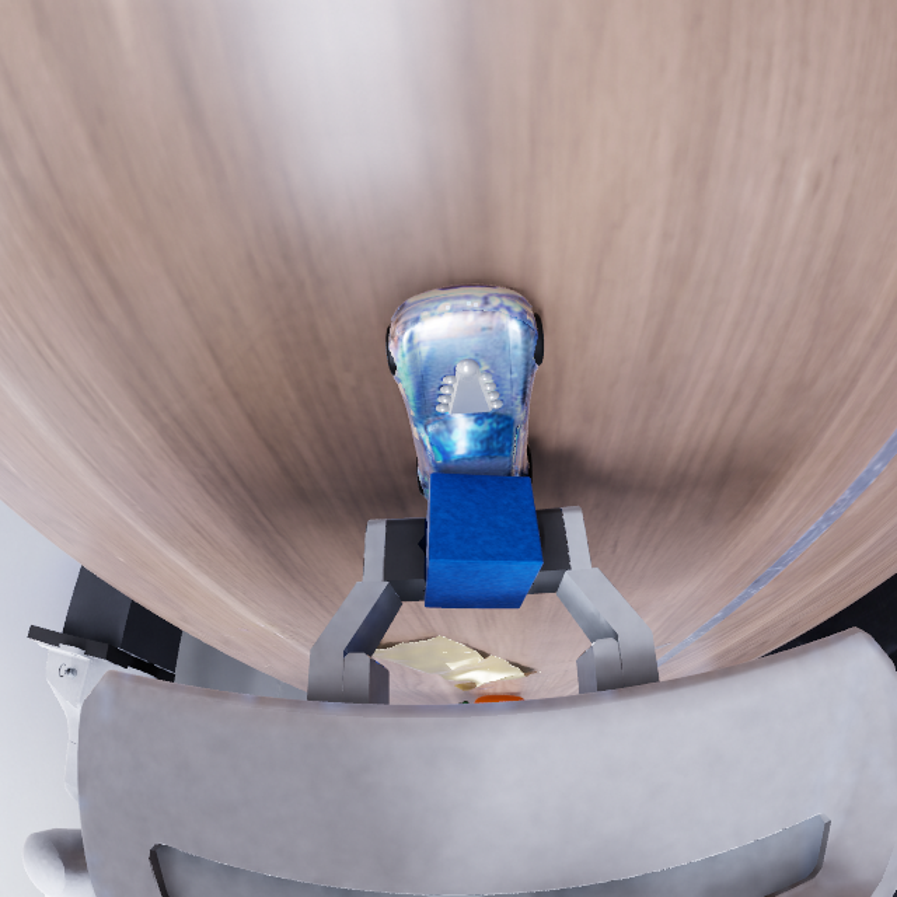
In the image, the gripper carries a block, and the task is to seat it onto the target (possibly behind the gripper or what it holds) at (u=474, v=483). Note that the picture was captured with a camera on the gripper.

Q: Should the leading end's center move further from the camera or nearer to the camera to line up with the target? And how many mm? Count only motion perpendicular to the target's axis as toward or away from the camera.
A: 7 mm nearer
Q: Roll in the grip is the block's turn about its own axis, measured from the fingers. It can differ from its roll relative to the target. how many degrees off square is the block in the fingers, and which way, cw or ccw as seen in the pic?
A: 10° cw
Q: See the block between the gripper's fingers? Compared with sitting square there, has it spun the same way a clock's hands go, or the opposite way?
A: It has spun the same way as a clock's hands, by 10°.
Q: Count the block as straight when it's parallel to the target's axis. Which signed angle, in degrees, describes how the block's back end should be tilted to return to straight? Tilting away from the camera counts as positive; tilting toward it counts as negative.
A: +5°
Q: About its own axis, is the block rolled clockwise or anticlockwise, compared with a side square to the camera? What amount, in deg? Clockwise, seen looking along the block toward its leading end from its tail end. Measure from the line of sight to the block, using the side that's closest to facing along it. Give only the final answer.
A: 9° clockwise
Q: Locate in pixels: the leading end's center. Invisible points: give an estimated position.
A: (474, 504)
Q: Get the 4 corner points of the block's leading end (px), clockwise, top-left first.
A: (430, 471), (530, 475), (511, 531), (425, 528)
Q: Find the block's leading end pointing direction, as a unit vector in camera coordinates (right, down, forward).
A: [-0.01, -0.72, 0.69]
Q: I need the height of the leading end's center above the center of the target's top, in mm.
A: 2
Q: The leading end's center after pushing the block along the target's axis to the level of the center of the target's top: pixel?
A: (474, 497)
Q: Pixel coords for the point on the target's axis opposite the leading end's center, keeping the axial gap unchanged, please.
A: (474, 490)
